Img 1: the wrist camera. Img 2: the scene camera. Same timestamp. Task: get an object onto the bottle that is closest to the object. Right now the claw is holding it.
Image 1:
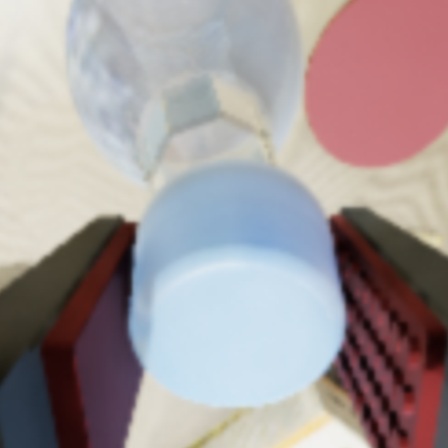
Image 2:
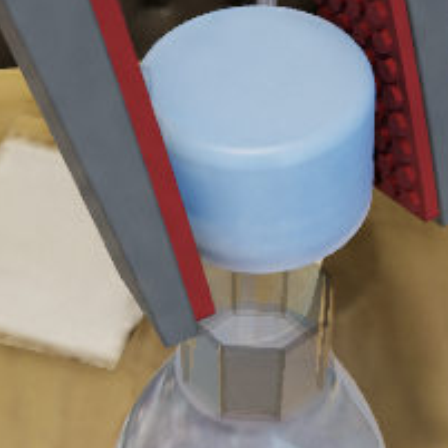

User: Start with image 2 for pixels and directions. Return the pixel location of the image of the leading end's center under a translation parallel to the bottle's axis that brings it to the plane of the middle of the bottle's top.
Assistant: [259, 293]
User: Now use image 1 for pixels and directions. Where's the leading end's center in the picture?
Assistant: [233, 247]
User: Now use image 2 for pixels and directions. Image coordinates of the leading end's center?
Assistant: [261, 189]
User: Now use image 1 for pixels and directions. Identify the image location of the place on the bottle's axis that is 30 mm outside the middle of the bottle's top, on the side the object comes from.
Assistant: [237, 272]
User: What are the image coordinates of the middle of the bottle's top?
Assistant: [215, 183]
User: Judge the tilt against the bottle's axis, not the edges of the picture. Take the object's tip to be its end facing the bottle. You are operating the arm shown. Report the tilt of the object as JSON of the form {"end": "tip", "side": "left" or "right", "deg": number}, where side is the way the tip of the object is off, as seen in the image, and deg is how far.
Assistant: {"end": "tip", "side": "right", "deg": 7}
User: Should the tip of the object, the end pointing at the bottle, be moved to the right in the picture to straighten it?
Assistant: No
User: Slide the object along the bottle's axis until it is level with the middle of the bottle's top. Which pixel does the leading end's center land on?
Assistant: [217, 183]
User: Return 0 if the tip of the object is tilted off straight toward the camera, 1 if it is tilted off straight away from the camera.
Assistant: 0
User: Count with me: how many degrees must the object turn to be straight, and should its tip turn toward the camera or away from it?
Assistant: 3 degrees, away from the camera.
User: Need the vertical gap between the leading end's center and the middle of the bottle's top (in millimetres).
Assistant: 22.6
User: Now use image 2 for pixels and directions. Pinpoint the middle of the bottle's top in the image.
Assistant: [256, 293]
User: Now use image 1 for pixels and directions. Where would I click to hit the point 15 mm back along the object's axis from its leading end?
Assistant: [236, 308]
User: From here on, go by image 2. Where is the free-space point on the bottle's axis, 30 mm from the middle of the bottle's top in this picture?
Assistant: [259, 149]
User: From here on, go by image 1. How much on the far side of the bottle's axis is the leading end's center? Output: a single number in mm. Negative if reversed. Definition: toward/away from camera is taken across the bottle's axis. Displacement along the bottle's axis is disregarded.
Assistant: 0.2
